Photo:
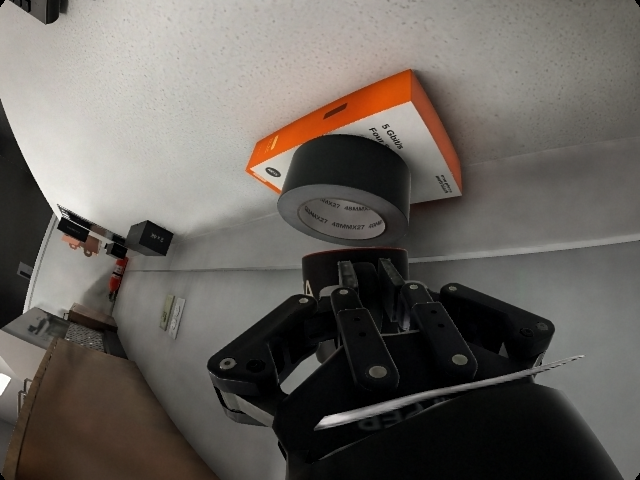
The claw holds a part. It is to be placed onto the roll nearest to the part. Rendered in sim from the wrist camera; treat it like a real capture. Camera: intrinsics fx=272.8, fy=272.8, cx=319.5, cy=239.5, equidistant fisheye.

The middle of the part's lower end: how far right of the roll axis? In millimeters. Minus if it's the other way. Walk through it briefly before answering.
Leading end at [354, 255], roll at [341, 221]
Gap along the axis ≈ 29.1 mm
Pushed straight on, it lands at [359, 224]
Its miss has a component of 18.3 px right
Scale that way ≈ 1.14 px/mm
Offset = 18.3 / 1.14 = 16.1 mm
Answer: 16.1
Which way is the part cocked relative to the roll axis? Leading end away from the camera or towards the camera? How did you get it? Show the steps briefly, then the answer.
If it were straight, the part would be seen about 71° from end-on
It's seen about 83° from end-on
Its back end leans 83 - 71 = 12° away from the camera, so its leading end points towards the camera
Answer: towards
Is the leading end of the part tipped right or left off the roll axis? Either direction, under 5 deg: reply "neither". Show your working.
Leading end at [354, 255]
10 mm back along its center line: [355, 267]
If it were straight, that would be at [352, 266]
The difference has a component of 2.8 px right
At about 1.21 px/mm, that's 2.8 / 1.21 = 2.3 mm
Its back end leans asin(2.3 / 10) = 13° that way, so its leading end points left
Answer: left
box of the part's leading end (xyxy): [301, 247, 407, 261]
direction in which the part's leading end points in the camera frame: [-0.04, -0.98, 0.18]
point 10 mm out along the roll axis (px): [339, 232]
